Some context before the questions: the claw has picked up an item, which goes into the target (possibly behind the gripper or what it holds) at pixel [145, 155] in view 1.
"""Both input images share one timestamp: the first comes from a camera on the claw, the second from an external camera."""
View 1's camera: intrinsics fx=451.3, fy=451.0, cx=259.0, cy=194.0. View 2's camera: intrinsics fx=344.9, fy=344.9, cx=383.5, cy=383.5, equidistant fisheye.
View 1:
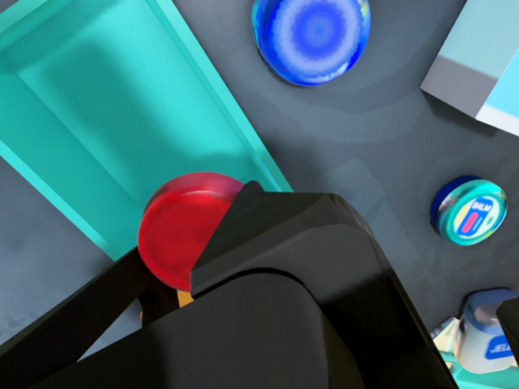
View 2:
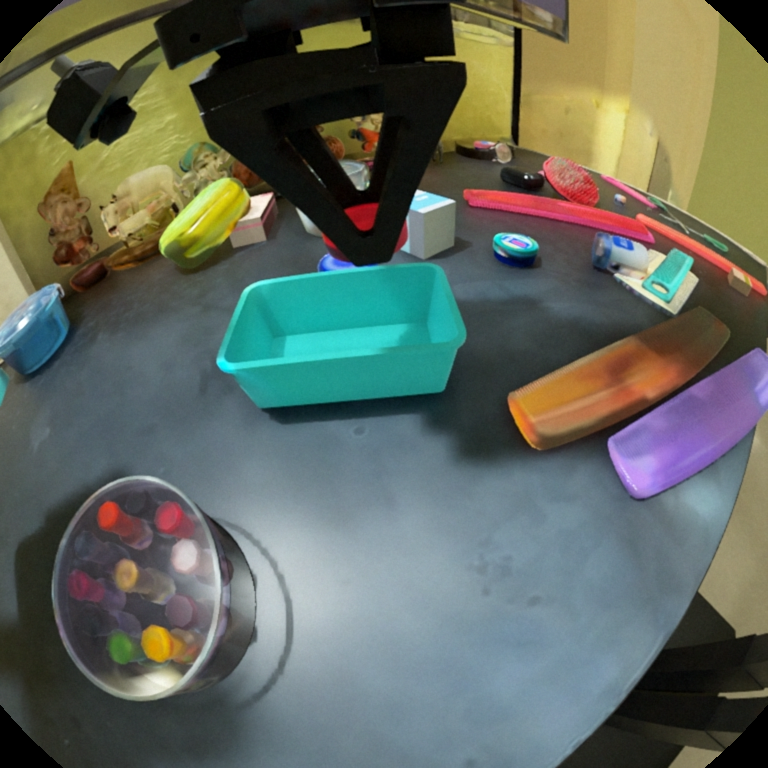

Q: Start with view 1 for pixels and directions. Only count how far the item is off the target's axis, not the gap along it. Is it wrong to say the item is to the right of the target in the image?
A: No
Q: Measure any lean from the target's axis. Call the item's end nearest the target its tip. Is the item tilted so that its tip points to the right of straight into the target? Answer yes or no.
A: yes
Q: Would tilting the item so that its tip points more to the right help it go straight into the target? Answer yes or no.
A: no
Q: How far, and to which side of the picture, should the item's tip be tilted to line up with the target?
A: 7° to the left
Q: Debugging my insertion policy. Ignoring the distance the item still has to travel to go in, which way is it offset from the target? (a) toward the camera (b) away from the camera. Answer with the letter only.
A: b
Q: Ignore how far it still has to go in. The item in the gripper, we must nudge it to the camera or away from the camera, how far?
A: To the camera, 11.1 mm.
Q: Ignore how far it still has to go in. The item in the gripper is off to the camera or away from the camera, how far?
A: Away from the camera, 11.1 mm.
